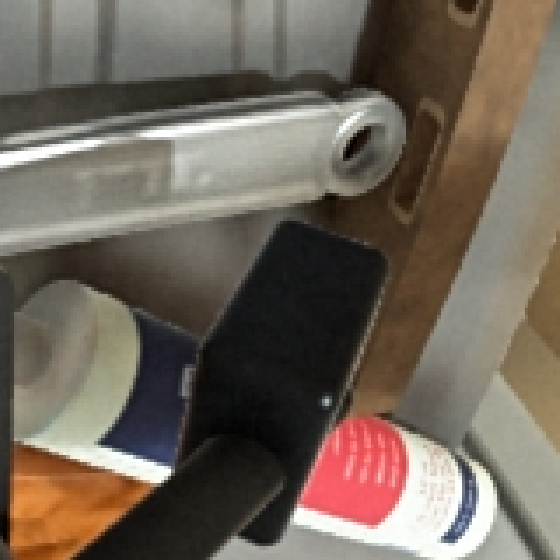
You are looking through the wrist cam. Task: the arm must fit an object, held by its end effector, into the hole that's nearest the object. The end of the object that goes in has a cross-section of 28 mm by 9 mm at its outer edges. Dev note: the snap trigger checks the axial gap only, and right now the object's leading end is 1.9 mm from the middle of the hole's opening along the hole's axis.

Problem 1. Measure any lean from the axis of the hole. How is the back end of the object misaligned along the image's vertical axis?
Tilted down

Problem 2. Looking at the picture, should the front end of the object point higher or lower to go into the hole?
lower

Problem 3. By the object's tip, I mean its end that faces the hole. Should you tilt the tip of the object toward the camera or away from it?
toward

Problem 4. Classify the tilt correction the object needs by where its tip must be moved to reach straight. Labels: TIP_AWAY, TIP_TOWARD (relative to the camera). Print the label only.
TIP_TOWARD

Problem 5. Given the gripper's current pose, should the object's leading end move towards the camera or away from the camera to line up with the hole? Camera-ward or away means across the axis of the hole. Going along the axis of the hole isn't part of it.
Towards
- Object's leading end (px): (397, 136)
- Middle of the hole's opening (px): (416, 161)
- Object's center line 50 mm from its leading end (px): (243, 160)
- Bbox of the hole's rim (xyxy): [394, 110, 439, 212]
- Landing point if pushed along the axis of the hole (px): (402, 136)
